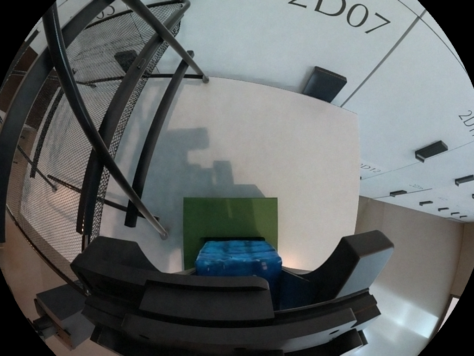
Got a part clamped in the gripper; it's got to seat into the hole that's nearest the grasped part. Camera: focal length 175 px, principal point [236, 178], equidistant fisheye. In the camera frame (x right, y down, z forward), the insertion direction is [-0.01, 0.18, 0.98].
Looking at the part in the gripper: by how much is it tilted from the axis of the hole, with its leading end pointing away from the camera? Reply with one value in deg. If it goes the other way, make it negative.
-1.6
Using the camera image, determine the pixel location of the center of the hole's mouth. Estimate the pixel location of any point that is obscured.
[232, 266]
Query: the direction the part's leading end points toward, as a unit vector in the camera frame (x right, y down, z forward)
[-0.02, 0.15, 0.99]
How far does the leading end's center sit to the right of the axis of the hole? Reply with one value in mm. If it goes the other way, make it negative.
5.1
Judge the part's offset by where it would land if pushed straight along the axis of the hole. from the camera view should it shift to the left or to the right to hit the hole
to the left
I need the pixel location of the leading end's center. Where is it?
[237, 267]
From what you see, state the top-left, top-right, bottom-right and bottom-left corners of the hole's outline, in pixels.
[199, 236], [265, 236], [263, 292], [201, 292]
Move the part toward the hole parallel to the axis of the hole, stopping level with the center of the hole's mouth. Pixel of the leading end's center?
[237, 266]
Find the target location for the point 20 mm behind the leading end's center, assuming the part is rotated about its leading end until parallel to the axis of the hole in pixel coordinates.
[237, 274]
